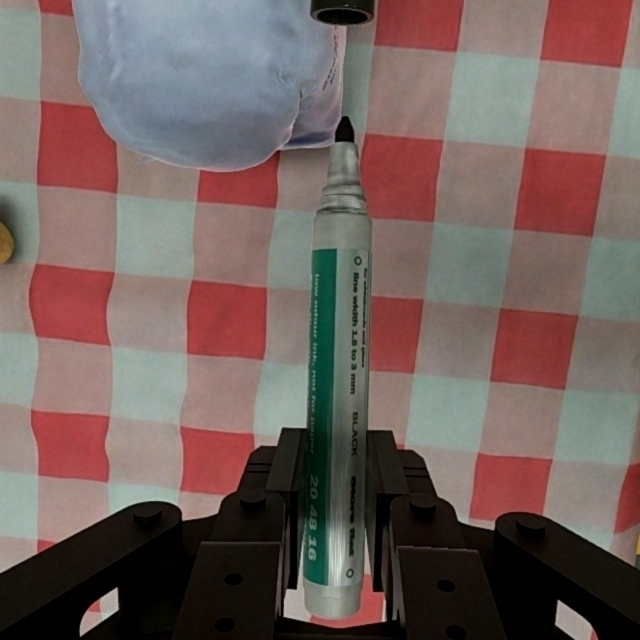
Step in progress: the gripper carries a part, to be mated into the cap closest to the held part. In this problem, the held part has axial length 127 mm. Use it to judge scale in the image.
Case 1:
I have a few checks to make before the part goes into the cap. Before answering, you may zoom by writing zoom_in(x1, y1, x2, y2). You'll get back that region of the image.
zoom_in(230, 0, 530, 300)
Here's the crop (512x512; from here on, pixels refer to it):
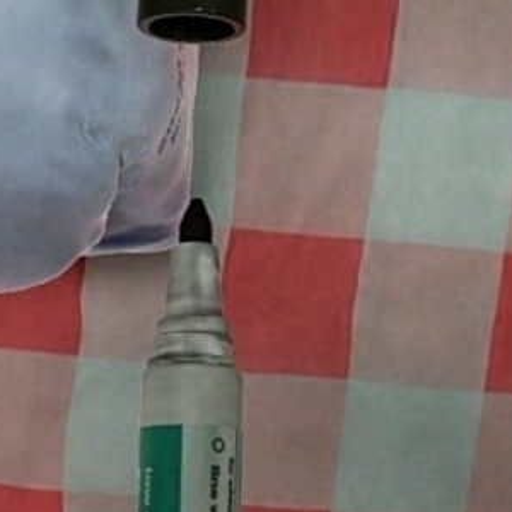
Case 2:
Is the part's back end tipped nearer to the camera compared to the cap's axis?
Yes
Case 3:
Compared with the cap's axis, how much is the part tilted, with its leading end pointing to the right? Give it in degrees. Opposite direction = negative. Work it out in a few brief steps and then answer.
Leading end at (196, 199)
30 mm back along its center line: (191, 395)
If it were straight, that would be at (187, 397)
The difference has a component of 4.1 px to the right
At about 6.44 px/mm, that's 4.1 / 6.44 = 0.6 mm
Its back end leans asin(0.6 / 30) = 1° that way, so its leading end points to the left
Final answer: -1
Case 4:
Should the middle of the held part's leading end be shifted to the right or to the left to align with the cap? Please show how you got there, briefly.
Leading end at (196, 199), cap at (191, 29)
Gap along the axis ≈ 23.9 mm
Pushed straight in, it lands at (204, 30)
Its miss has a component of 13.5 px to the right
Scale that way ≈ 6.77 px/mm
Offset = 13.5 / 6.77 = 2.0 mm
Final answer: Left
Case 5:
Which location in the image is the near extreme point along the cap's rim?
(191, 16)
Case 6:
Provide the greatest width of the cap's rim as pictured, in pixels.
86 px
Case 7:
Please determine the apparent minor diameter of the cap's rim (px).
25 px
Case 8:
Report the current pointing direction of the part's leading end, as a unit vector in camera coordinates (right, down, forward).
[0.03, -1.00, 0.02]
